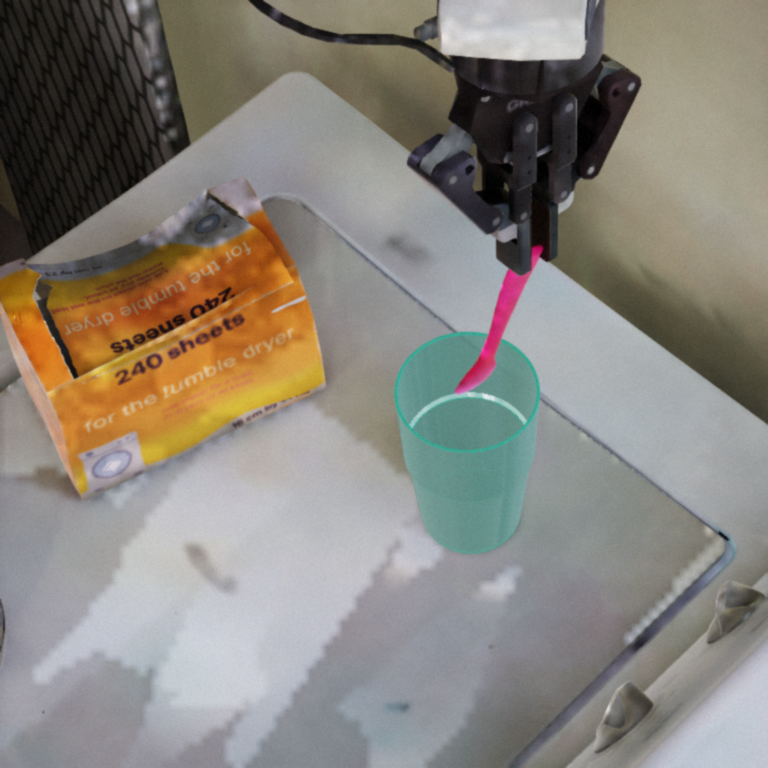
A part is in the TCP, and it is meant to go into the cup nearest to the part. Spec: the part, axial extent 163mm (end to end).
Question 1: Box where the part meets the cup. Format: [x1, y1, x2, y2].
[310, 280, 560, 530]
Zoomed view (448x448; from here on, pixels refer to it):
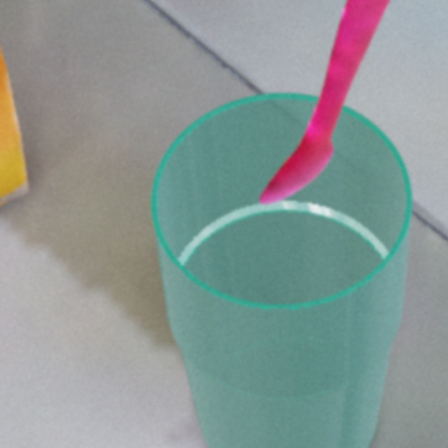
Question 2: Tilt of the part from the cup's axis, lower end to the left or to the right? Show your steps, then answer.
Lower end at [281, 196]
50 mm back along its center line: [313, 127]
If it were straight, that would be at [277, 109]
The difference has a component of 34.8 px to the right
At about 3.15 px/mm, that's 34.8 / 3.15 = 11.0 mm
Its top leans asin(11.0 / 50) = 13° that way, so its lower end points to the left
=> Left
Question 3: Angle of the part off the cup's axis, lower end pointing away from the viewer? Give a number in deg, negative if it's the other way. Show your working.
Lower end at [281, 196]
50 mm back along its center line: [313, 127]
If it were straight, that would be at [277, 109]
The difference has a component of 16.4 px toward the viewer
At about 2.57 px/mm, that's 16.4 / 2.57 = 6.4 mm
Its top leans asin(6.4 / 50) = 7° that way, so its lower end points away from the viewer
=> +7
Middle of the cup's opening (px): [281, 198]
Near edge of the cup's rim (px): [285, 304]
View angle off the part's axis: 29°
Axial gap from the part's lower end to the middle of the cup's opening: 1.0 mm
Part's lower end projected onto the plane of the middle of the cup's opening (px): [281, 198]
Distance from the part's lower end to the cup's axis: 0.1 mm
